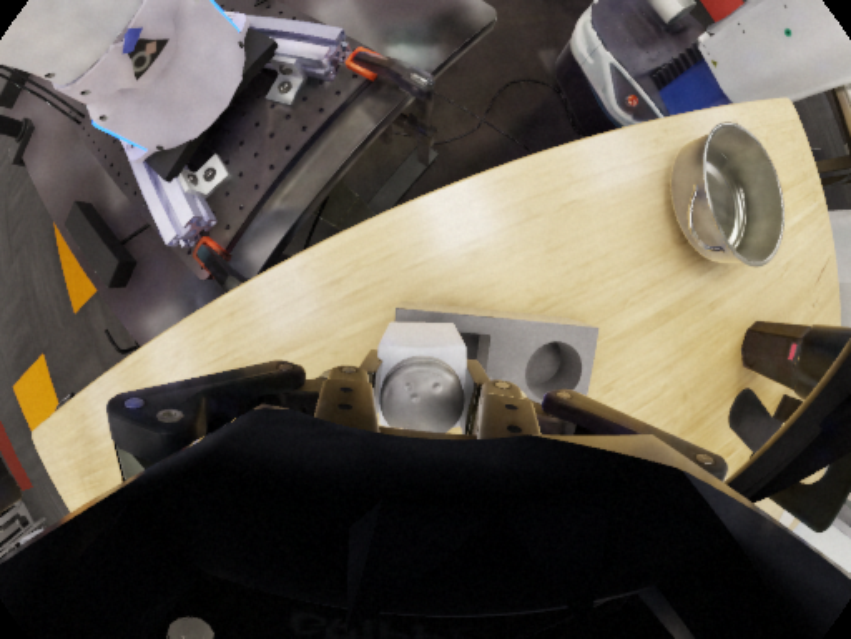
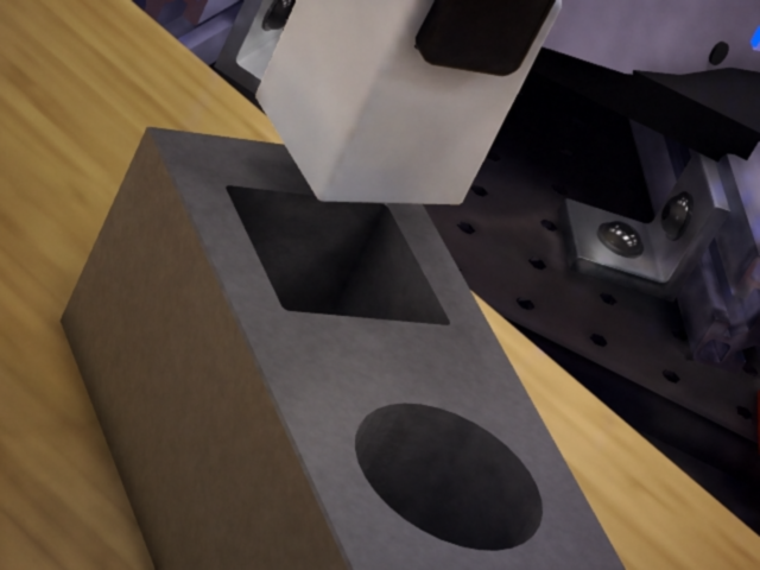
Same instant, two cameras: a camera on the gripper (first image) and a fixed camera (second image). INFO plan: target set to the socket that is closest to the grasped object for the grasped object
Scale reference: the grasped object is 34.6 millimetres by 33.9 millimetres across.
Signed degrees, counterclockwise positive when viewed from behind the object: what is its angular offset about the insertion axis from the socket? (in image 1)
+5
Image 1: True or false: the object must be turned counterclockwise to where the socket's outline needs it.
False
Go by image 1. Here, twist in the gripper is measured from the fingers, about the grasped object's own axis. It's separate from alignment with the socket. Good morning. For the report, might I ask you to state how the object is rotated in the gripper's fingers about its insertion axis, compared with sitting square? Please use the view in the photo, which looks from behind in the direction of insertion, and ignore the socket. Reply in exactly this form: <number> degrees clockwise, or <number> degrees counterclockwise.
6 degrees counterclockwise
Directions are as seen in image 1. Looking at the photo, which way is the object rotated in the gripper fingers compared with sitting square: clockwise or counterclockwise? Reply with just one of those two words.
counterclockwise
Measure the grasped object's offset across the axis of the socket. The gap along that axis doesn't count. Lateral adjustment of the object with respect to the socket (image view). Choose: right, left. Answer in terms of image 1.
Right
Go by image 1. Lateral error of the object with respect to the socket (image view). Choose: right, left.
Left
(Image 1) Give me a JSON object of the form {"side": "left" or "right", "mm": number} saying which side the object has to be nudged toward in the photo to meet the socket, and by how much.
{"side": "right", "mm": 19.0}
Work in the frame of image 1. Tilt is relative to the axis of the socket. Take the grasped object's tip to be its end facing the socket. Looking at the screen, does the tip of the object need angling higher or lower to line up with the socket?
Lower
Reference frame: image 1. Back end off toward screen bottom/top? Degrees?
Toward screen bottom, 2°
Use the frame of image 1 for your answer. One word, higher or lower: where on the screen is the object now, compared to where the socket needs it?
higher
